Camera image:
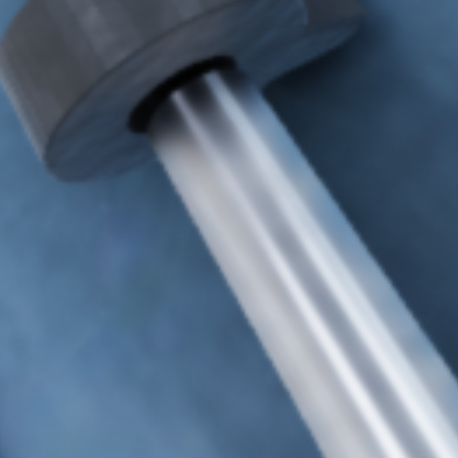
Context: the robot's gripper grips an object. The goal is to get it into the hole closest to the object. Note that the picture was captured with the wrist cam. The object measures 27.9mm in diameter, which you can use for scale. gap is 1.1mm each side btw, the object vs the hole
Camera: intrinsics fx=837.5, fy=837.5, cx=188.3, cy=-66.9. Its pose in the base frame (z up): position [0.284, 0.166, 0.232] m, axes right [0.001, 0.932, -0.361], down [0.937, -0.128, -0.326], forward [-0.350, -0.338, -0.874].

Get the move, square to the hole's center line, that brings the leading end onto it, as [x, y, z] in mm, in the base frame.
[0.6, -1.0, 3.0]

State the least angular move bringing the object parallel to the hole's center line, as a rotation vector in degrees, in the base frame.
[-5, 7, -1]

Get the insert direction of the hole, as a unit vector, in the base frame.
[-0.84, -0.54, 0.00]

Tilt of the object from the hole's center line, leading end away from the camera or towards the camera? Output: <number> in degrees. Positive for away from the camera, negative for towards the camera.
+8
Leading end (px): (199, 107)
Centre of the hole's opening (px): (183, 95)
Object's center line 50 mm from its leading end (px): (316, 298)
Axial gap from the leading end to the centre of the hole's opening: 3.9 mm
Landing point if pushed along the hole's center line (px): (191, 94)
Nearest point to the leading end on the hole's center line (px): (191, 108)
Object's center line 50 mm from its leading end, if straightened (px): (321, 301)
